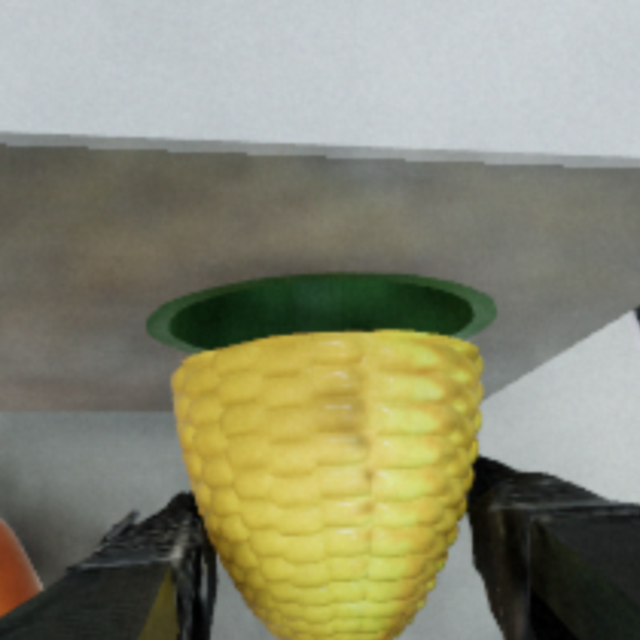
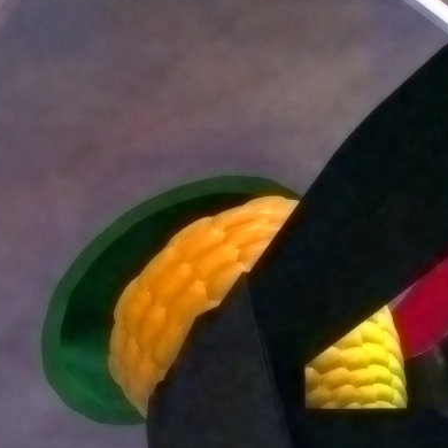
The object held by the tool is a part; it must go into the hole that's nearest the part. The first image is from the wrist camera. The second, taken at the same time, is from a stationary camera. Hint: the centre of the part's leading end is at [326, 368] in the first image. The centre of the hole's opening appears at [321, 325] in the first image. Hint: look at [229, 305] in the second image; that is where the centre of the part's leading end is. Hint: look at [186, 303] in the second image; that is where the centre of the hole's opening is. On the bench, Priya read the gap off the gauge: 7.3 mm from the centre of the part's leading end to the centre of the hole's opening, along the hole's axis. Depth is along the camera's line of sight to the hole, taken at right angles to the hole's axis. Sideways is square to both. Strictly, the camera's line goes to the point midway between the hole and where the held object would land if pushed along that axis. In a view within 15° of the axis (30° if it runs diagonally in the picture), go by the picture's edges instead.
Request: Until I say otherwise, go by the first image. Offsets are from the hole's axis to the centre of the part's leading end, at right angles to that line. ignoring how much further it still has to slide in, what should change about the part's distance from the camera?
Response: make it farther
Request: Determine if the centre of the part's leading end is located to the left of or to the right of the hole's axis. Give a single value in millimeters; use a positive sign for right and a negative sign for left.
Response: 0.5
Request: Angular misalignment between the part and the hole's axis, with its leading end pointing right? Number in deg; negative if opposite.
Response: -1
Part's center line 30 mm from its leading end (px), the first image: [338, 598]
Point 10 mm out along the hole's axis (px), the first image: [323, 396]
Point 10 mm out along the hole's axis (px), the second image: [218, 344]
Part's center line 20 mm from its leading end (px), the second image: [299, 392]
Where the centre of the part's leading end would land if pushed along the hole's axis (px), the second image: [205, 275]
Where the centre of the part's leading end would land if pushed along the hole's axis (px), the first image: [324, 314]
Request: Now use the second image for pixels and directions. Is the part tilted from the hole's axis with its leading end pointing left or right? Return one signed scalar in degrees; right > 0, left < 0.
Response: 0
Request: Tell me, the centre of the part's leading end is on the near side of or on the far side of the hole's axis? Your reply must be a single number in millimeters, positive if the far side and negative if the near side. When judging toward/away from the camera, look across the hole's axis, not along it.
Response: -2.3
